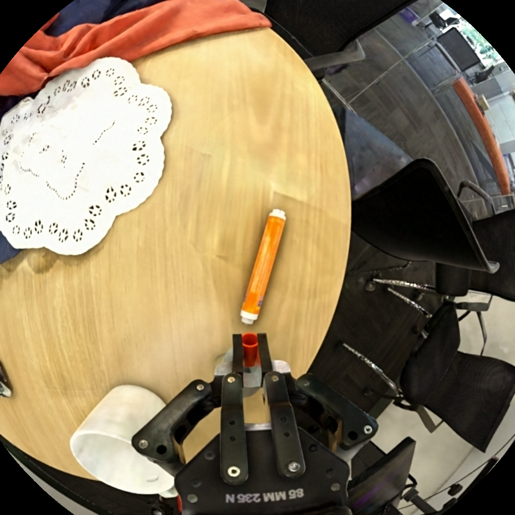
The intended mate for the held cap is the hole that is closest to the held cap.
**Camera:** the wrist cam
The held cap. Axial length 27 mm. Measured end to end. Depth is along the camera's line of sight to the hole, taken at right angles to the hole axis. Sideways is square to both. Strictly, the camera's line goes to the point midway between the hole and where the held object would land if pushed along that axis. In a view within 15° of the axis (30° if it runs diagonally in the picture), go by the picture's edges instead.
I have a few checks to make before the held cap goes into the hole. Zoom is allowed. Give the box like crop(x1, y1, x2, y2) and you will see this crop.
crop(190, 300, 290, 400)
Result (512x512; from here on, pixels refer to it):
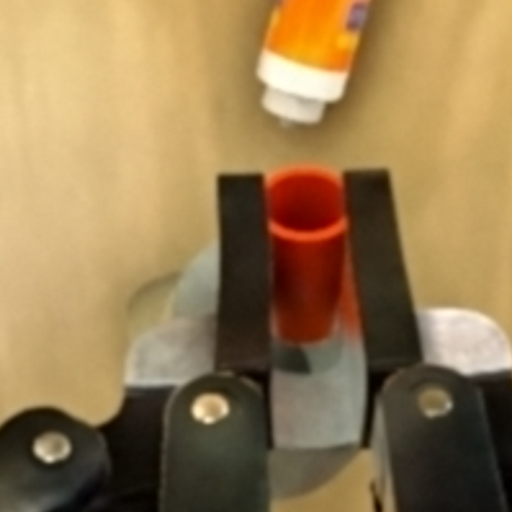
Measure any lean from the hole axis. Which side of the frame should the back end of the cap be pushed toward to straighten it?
Right
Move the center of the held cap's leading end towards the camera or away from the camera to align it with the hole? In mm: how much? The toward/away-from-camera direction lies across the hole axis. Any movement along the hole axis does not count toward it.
0.5 mm towards
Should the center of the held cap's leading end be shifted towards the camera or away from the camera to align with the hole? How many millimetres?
0.5 mm towards
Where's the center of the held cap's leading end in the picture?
[303, 320]
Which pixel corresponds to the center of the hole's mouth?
[297, 332]
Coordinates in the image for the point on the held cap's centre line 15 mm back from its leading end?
[304, 259]
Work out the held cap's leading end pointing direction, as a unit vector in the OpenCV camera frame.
[-0.03, 0.92, 0.40]
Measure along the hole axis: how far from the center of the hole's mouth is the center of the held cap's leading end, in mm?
3.2 mm
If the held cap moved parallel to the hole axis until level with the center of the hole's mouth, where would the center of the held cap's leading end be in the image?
[297, 329]
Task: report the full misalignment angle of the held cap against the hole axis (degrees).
20
